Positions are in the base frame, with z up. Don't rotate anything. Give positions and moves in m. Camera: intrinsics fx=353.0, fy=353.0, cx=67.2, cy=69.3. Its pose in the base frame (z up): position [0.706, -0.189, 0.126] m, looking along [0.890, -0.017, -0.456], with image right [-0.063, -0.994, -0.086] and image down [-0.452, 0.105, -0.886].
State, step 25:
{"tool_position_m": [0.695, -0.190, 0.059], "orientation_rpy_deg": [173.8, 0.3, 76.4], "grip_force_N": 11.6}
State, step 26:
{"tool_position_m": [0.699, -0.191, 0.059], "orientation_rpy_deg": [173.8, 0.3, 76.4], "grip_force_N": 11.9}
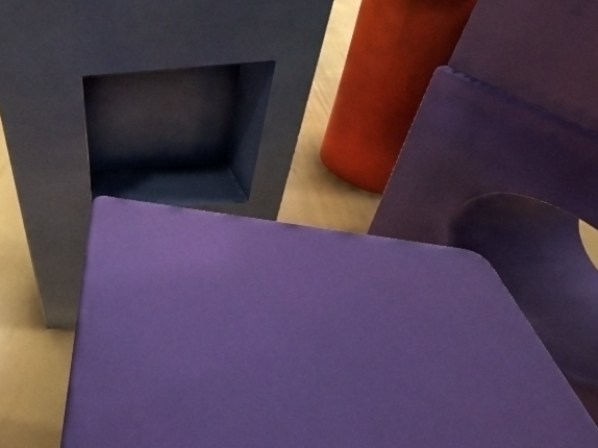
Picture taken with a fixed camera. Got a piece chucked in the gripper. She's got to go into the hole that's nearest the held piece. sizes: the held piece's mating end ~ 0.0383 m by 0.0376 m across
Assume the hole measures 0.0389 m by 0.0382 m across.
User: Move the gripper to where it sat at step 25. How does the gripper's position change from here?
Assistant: [-0.004, 0.001, 0.000]
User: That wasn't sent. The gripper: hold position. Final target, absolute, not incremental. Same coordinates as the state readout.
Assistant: [0.699, -0.191, 0.059]
